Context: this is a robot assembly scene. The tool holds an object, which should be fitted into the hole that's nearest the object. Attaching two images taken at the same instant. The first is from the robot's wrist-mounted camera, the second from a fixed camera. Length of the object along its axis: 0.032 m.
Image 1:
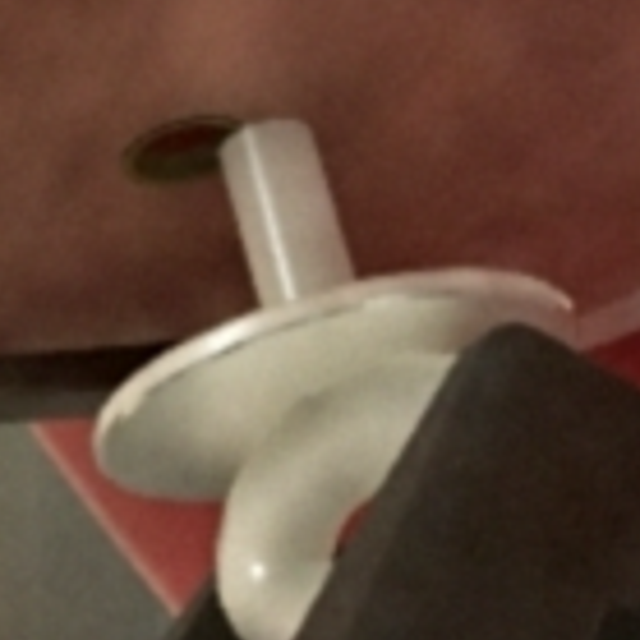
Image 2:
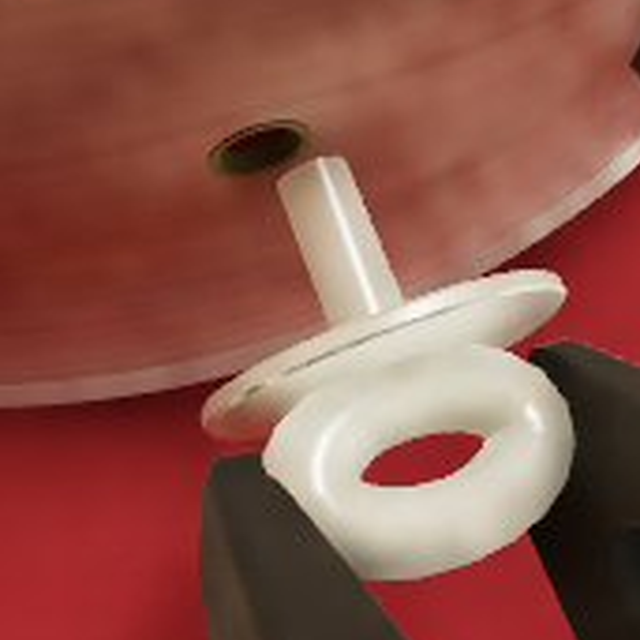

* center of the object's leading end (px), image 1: (265, 144)
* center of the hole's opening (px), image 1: (186, 155)
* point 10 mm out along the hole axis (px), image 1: (226, 307)
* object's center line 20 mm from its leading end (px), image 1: (357, 462)
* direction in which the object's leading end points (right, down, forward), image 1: [-0.25, -0.88, 0.40]
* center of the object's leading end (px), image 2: (311, 174)
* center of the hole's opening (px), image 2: (260, 152)
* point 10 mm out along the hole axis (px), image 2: (303, 273)
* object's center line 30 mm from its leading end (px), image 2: (460, 543)
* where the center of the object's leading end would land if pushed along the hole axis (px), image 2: (305, 158)
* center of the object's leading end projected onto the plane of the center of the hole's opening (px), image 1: (259, 122)
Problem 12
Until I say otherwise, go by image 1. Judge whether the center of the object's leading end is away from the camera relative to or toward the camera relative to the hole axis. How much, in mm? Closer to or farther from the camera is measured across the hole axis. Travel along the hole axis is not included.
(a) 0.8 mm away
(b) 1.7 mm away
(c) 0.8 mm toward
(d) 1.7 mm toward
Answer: d
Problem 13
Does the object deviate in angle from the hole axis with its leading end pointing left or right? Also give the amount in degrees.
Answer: left, 0.5°
